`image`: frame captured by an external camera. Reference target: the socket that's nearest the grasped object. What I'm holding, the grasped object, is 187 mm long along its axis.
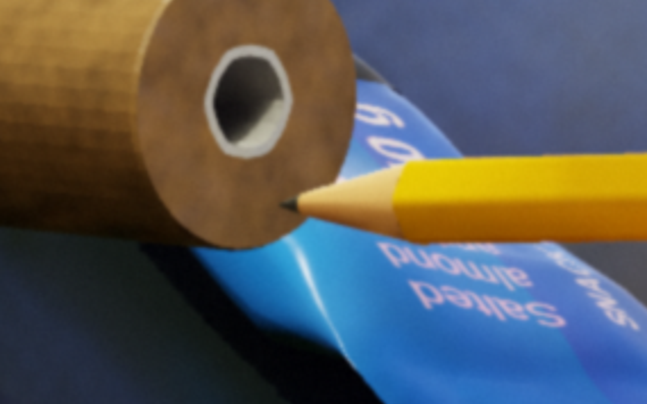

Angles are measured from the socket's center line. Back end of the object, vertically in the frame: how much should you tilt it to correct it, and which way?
4.7°, down
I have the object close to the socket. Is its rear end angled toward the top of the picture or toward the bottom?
Top
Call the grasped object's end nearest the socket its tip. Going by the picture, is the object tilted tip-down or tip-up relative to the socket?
tip-down
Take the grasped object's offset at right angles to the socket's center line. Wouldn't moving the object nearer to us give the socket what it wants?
No
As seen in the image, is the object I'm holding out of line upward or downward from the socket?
downward
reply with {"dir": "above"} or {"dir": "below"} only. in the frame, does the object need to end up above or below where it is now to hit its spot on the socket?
{"dir": "above"}
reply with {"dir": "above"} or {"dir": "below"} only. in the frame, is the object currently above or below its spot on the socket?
{"dir": "below"}
